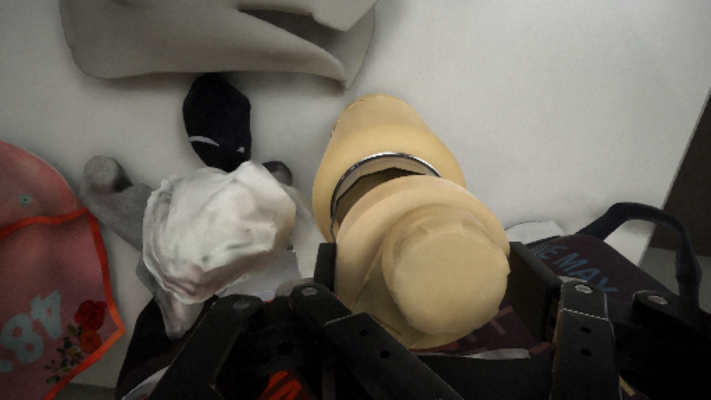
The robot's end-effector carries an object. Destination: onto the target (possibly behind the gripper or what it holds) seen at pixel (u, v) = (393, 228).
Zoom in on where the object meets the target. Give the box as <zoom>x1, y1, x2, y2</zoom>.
<zoom>240, 90, 520, 370</zoom>
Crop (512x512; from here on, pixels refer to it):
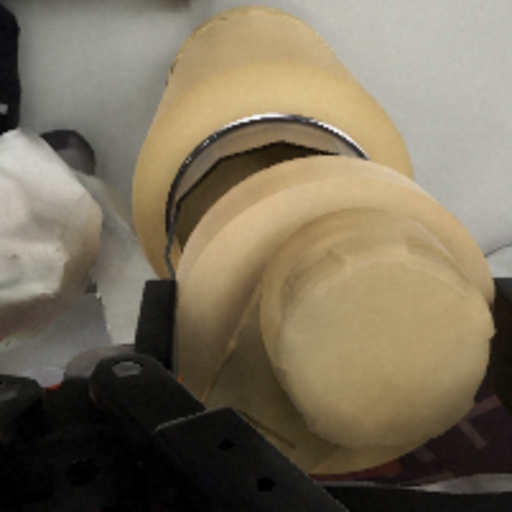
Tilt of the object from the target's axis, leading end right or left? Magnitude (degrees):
4° left
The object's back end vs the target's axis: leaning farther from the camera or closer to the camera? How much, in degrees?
1° closer
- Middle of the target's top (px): (281, 253)
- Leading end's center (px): (319, 297)
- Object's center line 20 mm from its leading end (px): (336, 336)
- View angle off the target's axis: 24°
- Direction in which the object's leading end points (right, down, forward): [-0.05, -0.29, 0.95]
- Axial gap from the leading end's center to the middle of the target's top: 26.2 mm
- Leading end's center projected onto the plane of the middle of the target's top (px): (308, 253)
